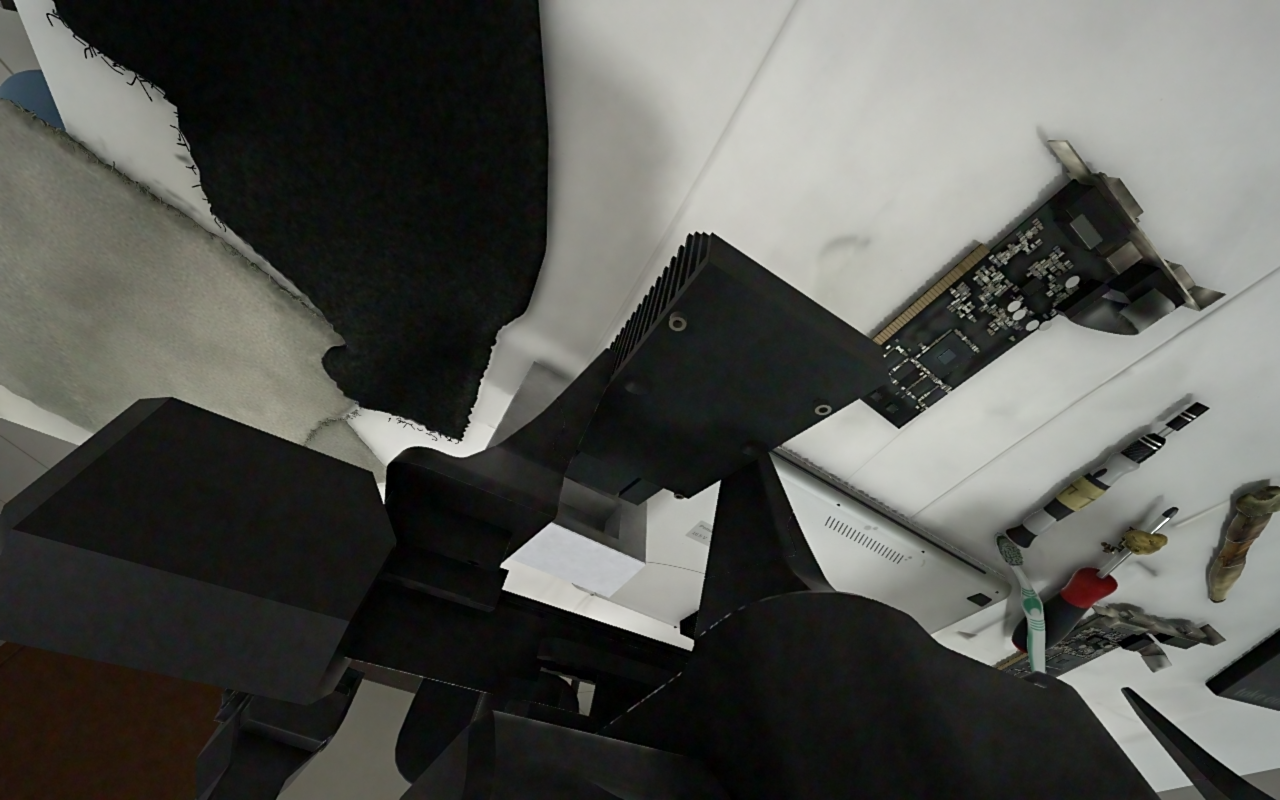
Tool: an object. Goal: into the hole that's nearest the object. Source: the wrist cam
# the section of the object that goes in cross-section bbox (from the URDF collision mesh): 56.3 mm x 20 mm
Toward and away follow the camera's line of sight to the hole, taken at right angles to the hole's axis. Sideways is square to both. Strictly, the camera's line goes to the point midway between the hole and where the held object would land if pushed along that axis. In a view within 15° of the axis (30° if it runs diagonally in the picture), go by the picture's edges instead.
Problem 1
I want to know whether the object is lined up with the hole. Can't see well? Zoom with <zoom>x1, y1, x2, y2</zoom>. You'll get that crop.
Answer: <zoom>400, 160, 890, 650</zoom>
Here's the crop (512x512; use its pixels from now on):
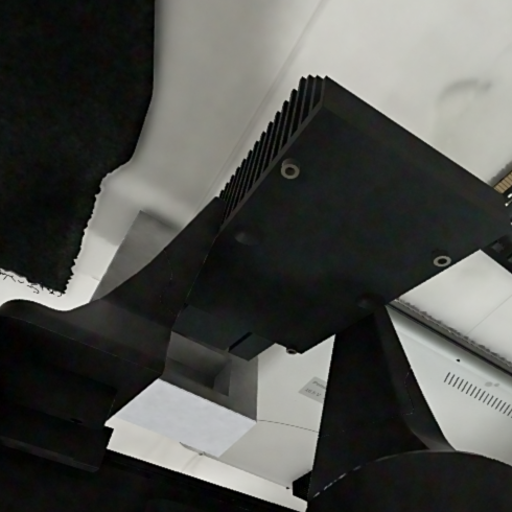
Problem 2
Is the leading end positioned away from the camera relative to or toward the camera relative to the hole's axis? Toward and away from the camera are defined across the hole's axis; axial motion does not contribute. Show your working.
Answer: Leading end at (202, 321), hole at (176, 352)
Gap along the axis ≈ 10.9 mm
Pushed straight in, it lands at (192, 335)
Its miss has a component of 23.5 px away from the camera
Scale that way ≈ 1.47 px/mm
Offset = 23.5 / 1.47 = 16.0 mm
Answer: away
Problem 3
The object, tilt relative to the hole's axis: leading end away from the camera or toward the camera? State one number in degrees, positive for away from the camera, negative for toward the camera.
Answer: 17
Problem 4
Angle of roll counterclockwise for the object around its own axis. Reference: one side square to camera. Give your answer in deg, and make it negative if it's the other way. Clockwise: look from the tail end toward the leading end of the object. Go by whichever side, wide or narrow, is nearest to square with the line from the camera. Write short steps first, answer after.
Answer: Across its leading end, its midline runs from (149, 298) to (252, 343)
Square to the camera, that would run from (163, 280) to (242, 363)
So it's rolled about 26° counterclockwise
Answer: 26
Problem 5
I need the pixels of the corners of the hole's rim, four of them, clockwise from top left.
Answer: (126, 309), (231, 359), (228, 396), (111, 344)
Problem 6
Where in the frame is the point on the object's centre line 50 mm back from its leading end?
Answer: (252, 274)
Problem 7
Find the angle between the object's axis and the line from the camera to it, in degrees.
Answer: 33°
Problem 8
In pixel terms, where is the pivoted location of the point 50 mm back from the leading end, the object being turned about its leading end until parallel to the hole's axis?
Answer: (259, 251)
